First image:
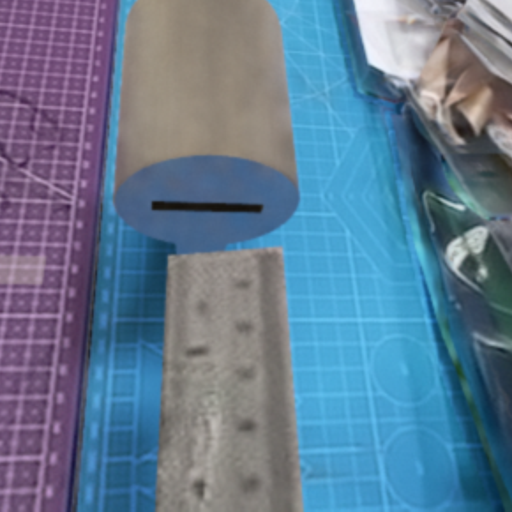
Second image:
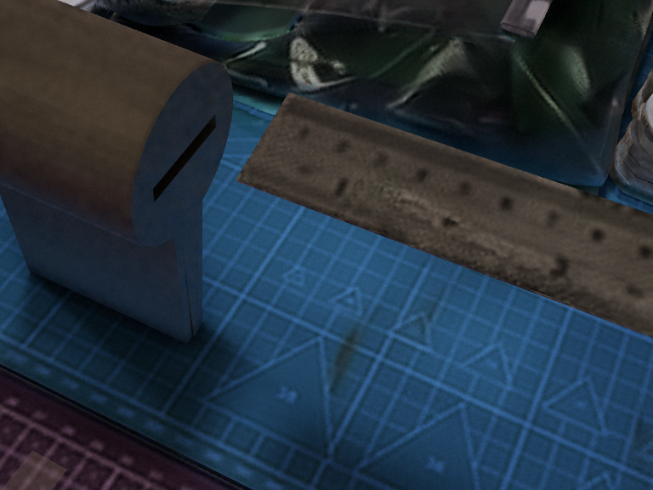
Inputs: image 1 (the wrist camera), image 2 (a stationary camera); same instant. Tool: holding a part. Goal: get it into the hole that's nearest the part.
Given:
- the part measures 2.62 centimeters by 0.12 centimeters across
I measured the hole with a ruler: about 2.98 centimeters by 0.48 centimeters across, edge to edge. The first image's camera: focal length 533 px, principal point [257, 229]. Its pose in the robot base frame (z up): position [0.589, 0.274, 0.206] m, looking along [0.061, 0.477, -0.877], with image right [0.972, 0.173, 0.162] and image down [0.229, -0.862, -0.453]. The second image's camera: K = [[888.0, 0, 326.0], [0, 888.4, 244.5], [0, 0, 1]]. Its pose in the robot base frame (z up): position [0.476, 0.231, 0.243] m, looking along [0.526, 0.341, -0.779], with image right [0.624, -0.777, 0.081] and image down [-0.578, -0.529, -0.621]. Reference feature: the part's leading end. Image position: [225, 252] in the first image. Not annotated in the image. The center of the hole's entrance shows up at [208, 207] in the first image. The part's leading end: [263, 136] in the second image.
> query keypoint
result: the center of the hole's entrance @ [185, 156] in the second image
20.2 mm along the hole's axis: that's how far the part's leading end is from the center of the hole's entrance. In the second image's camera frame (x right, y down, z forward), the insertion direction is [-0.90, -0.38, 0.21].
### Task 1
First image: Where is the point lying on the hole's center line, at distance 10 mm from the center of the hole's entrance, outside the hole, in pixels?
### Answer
[208, 240]
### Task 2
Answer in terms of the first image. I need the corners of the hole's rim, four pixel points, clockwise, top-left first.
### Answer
[151, 201], [264, 204], [261, 212], [151, 210]
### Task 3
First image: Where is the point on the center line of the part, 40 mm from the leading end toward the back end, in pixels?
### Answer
[227, 437]
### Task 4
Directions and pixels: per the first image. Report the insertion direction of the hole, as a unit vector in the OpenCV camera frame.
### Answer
[-0.06, -0.89, 0.45]
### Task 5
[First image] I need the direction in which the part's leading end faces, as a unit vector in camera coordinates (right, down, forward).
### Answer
[-0.04, -0.85, 0.53]
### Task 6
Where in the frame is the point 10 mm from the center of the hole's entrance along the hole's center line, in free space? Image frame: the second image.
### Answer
[220, 171]
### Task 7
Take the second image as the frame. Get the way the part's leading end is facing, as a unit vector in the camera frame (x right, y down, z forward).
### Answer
[-0.89, -0.34, 0.29]
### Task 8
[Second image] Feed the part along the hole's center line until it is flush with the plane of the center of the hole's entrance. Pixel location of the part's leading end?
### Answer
[188, 105]
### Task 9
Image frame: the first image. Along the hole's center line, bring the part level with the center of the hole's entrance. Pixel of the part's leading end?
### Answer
[222, 177]
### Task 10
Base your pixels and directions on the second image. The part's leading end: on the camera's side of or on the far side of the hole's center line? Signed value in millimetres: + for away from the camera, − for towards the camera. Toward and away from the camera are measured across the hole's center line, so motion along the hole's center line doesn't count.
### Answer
-10.0
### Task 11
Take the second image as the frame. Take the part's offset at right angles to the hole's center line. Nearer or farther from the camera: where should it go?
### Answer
farther
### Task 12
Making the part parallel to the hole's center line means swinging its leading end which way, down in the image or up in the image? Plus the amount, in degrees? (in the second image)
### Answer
up, 2°
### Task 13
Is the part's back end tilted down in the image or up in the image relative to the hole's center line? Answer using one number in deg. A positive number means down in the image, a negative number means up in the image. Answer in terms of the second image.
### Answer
-2
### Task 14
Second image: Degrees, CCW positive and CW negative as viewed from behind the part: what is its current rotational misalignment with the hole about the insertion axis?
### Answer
14°
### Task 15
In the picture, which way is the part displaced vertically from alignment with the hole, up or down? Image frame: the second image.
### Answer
Up
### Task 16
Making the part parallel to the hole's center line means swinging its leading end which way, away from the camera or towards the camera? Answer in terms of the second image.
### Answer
towards
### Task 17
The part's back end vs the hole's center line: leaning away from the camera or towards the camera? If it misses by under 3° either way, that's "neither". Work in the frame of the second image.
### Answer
towards
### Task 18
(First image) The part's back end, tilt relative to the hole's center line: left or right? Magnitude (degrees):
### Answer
left, 1°
